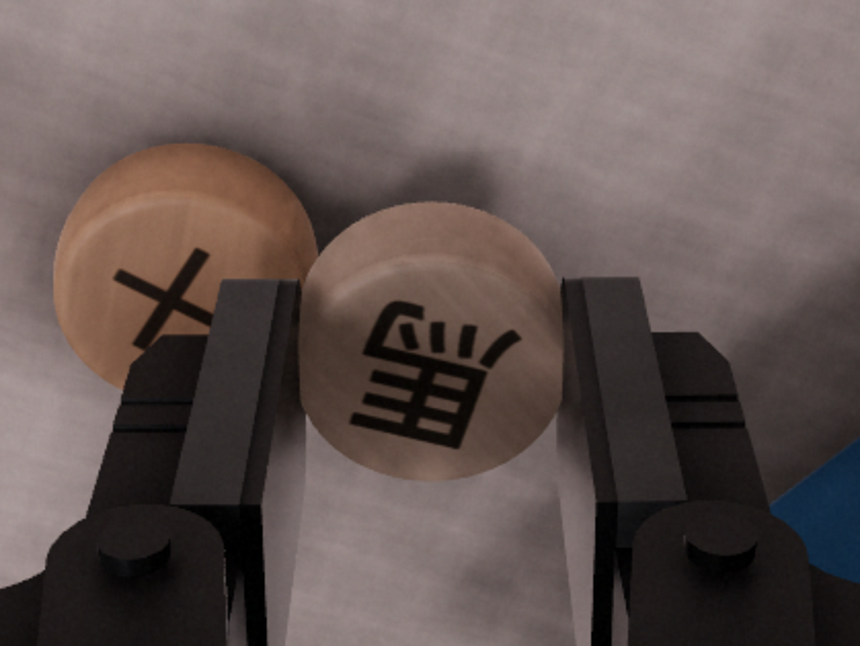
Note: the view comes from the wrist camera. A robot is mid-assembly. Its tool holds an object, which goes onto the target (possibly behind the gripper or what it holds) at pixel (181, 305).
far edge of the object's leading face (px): (417, 418)
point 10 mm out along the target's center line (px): (170, 368)

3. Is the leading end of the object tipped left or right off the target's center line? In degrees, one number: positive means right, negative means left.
0
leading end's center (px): (431, 310)

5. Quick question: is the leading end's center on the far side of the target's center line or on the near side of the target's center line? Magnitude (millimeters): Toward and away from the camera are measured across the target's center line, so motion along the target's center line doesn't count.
near side, 3.8 mm

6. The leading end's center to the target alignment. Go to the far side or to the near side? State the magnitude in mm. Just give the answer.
far side, 3.8 mm

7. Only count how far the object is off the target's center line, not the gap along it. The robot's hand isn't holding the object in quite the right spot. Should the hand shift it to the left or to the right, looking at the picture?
It should shift it to the left.
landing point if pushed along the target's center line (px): (431, 293)
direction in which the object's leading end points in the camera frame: [-0.03, -0.46, 0.89]
